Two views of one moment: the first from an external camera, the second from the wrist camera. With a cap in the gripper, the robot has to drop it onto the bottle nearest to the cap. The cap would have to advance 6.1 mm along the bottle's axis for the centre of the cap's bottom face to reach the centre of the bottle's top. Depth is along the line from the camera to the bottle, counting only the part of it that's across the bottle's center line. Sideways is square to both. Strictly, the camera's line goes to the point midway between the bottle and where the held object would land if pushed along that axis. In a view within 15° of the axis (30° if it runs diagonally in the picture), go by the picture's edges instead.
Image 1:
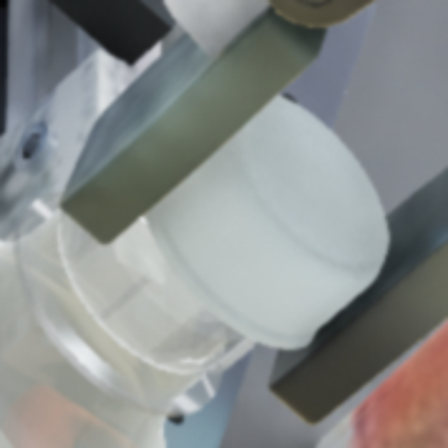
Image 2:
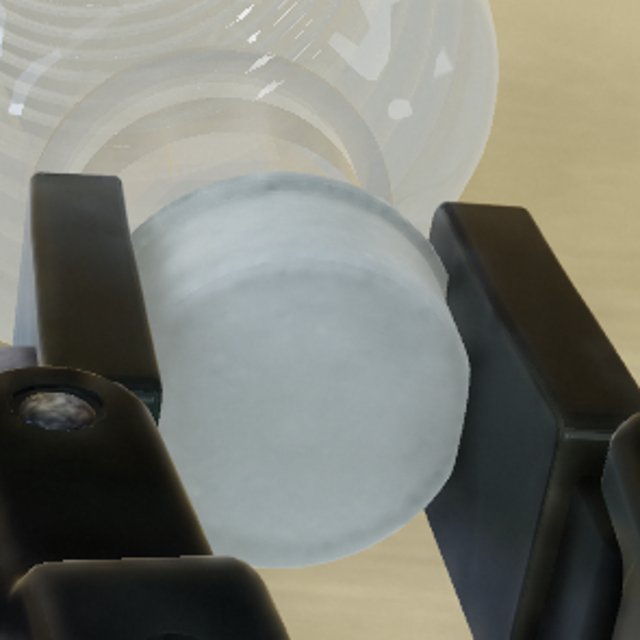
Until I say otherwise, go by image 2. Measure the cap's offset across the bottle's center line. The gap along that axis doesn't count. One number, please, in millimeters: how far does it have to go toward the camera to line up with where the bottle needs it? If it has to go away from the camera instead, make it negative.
+3.0 mm
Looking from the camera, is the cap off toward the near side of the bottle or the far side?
Far side
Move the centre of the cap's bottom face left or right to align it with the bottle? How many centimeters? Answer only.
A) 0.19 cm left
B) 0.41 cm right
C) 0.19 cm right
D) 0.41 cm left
A
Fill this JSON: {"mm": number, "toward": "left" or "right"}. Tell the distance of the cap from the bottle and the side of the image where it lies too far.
{"mm": 1.9, "toward": "right"}
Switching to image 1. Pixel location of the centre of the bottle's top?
(185, 246)
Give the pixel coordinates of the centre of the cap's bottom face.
(234, 242)
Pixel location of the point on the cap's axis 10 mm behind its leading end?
(293, 192)
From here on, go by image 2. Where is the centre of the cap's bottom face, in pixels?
(267, 343)
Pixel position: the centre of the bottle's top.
(224, 281)
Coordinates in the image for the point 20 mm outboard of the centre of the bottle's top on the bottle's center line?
(257, 405)
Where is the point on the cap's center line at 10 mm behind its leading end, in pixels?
(287, 407)
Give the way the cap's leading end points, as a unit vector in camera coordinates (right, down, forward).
[-0.02, -0.44, 0.90]
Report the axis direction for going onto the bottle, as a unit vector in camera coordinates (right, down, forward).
[-0.01, -0.44, 0.90]
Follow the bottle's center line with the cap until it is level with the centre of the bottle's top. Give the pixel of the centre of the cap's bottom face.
(257, 307)
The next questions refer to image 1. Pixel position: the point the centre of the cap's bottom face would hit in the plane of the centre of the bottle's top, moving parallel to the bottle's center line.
(200, 272)
